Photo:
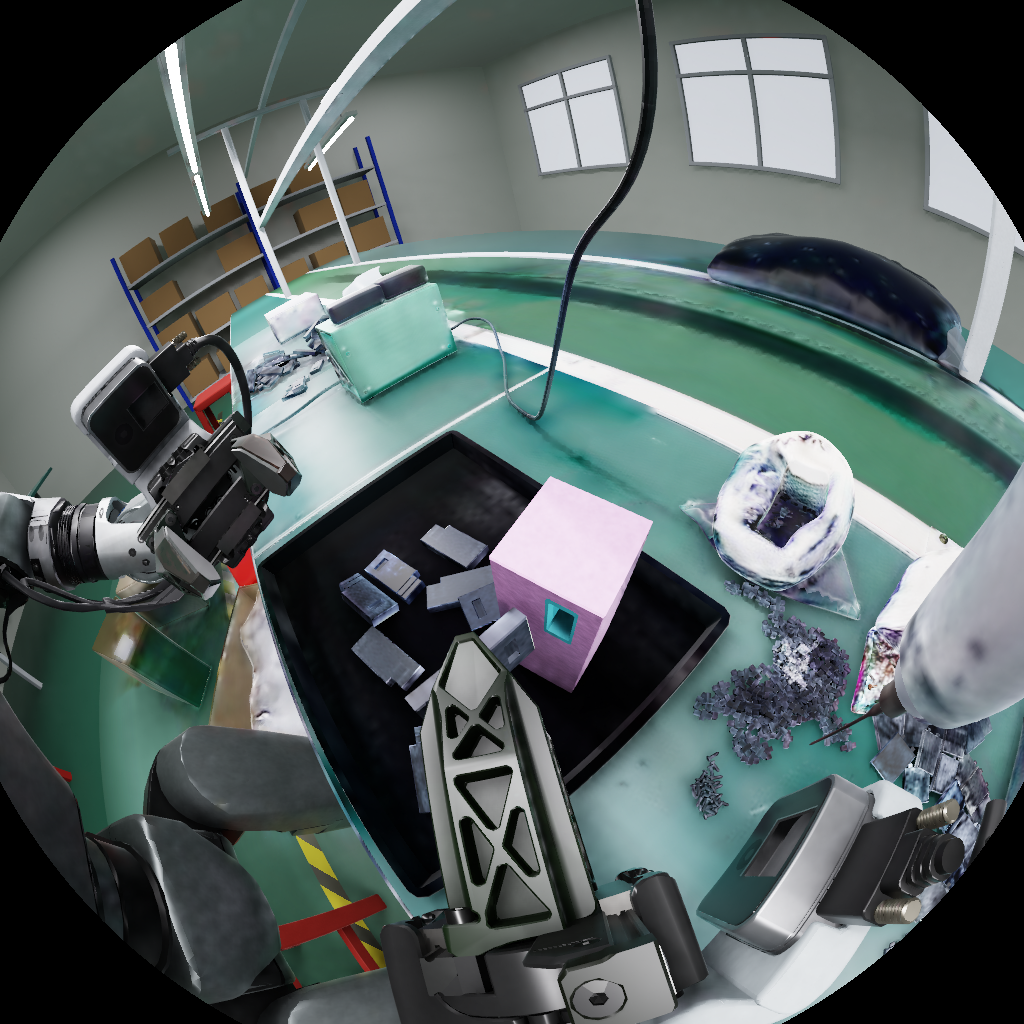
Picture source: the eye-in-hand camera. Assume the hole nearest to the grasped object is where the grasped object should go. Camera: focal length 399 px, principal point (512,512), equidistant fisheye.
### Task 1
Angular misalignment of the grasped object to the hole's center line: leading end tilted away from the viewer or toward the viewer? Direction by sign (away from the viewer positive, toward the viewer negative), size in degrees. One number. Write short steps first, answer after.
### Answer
If it were straight, the grasped object would be seen about 73° from end-on
It's seen about 73° from end-on
Its tail end leans 73 - 73 = 0°
Answer: 0
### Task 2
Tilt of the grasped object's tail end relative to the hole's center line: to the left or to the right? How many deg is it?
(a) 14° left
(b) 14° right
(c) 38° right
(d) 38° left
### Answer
a
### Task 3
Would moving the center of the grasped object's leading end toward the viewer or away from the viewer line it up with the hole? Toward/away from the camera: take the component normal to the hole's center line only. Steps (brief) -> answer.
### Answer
Leading end at (524,628), hole at (559,623)
Gap along the axis ≈ 4.1 mm
Pushed straight in, it lands at (531,618)
Its miss has a component of 10.0 px away from the viewer
Scale that way ≈ 1.09 px/mm
Offset = 10.0 / 1.09 = 9.2 mm
Answer: Toward
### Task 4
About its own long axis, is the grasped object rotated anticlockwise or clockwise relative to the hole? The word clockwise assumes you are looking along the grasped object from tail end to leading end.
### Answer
Anticlockwise
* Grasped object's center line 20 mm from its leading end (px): (477,670)
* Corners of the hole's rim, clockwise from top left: (548,602), (574,616), (568,641), (546,629)
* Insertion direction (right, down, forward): [0.54, -0.68, 0.49]
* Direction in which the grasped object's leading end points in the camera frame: [0.72, -0.54, 0.45]
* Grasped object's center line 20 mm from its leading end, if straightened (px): (489,681)
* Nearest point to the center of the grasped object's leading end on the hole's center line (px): (552,634)
